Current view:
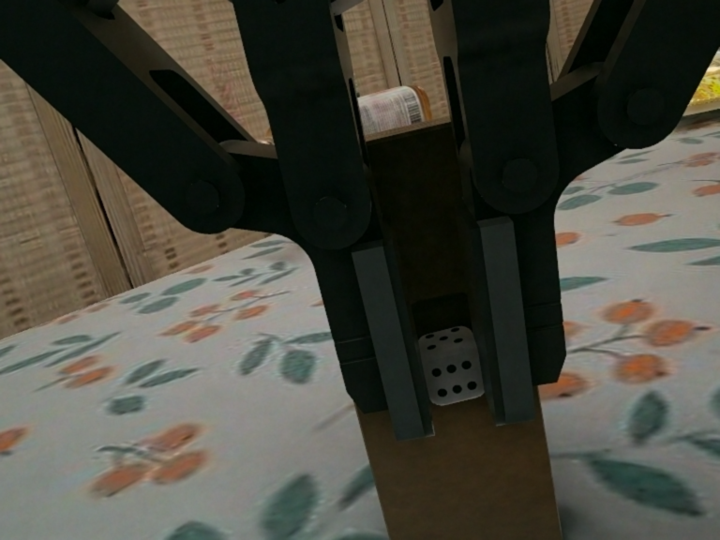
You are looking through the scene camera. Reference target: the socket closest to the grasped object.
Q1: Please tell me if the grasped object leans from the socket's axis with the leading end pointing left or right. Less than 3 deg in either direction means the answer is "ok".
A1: ok

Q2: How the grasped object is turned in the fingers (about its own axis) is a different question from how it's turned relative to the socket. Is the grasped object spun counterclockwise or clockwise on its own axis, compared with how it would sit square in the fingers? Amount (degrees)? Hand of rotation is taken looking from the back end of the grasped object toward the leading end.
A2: 5 deg counterclockwise

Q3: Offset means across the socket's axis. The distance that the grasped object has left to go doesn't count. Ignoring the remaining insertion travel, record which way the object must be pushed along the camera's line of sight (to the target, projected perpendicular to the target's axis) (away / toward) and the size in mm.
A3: Toward, 4.8 mm

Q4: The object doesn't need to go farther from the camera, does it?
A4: No, it doesn't.

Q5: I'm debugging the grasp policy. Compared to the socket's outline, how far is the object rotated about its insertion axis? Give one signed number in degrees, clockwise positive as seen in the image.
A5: -4°

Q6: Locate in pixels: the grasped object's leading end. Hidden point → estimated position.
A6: (447, 352)

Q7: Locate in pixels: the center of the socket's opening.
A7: (444, 327)

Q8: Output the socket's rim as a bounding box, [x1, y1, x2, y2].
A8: [404, 289, 483, 364]

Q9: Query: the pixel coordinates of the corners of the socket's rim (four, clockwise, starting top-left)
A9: (404, 303), (471, 289), (483, 351), (417, 364)

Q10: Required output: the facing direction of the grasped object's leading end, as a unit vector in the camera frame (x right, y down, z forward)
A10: [0.04, -0.30, 0.95]

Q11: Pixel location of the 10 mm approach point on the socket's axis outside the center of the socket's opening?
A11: (449, 346)

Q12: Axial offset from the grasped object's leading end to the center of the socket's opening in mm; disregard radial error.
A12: 1.9 mm

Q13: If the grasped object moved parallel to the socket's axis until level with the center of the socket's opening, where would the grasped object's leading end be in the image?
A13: (446, 348)

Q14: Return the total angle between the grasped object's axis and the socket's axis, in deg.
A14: 1
